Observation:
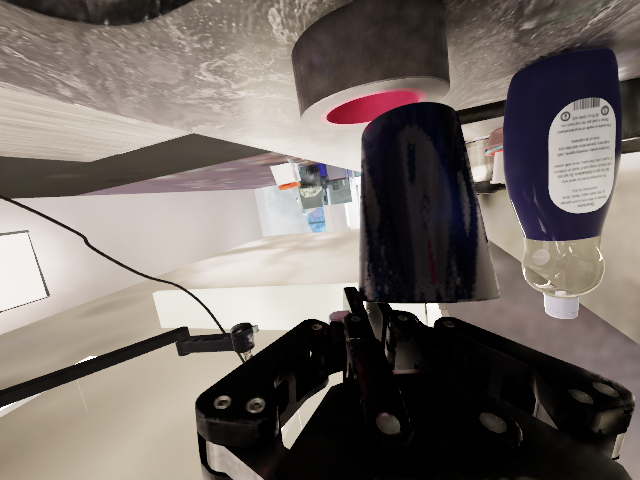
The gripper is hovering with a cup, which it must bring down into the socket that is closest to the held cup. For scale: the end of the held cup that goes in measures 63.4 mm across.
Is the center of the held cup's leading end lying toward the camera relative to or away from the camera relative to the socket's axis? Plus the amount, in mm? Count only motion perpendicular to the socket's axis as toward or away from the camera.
Hard to tell from this view: somewhere between 21.0 mm toward and 9.0 mm toward. A closer look or another angle would help.

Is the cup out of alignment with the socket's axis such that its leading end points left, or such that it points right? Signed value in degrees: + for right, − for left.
1.0

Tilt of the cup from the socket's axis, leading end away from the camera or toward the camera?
Away

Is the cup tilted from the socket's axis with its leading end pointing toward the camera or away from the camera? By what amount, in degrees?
Away, 19.0°

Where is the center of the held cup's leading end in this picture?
[407, 130]

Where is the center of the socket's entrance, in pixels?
[371, 110]

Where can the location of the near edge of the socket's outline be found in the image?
[366, 96]

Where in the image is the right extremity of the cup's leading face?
[457, 120]

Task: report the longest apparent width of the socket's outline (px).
96 px

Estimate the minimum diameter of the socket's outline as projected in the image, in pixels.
26 px

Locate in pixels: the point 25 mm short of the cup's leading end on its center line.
[411, 166]

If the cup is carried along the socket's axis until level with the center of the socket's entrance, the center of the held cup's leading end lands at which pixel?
[404, 94]

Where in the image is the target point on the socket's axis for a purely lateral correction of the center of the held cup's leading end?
[374, 141]

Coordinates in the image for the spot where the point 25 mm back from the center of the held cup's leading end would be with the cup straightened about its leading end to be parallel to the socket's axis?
[411, 169]
